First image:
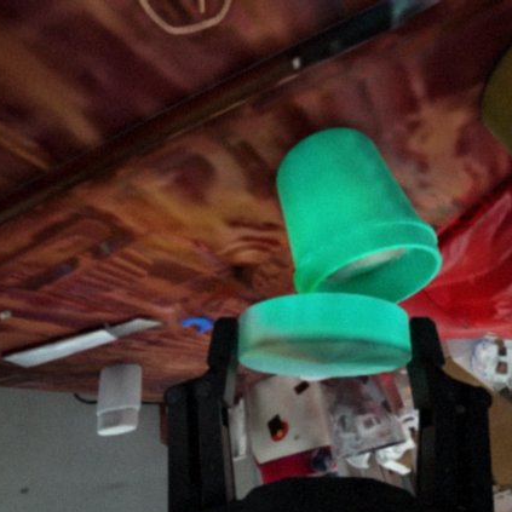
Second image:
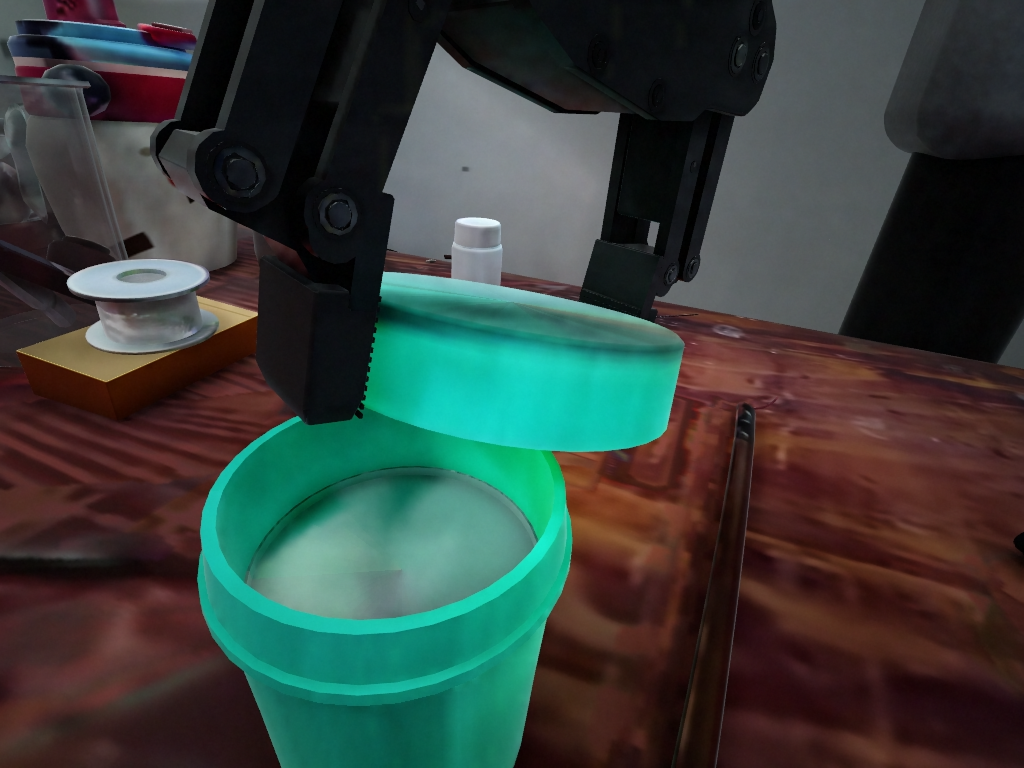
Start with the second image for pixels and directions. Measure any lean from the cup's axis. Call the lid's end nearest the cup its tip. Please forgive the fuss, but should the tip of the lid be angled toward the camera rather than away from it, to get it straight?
No

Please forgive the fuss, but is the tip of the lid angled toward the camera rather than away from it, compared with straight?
Yes

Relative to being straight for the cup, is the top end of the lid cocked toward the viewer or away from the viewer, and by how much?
Away from the viewer, 12°

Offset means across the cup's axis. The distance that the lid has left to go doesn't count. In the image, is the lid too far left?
No

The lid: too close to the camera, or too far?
Too far

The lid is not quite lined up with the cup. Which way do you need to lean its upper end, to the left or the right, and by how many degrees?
To the left, 8°

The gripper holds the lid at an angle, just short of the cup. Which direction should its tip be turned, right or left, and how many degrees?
Right, 8 degrees

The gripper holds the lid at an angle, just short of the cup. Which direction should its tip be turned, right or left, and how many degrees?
Right, 8 degrees
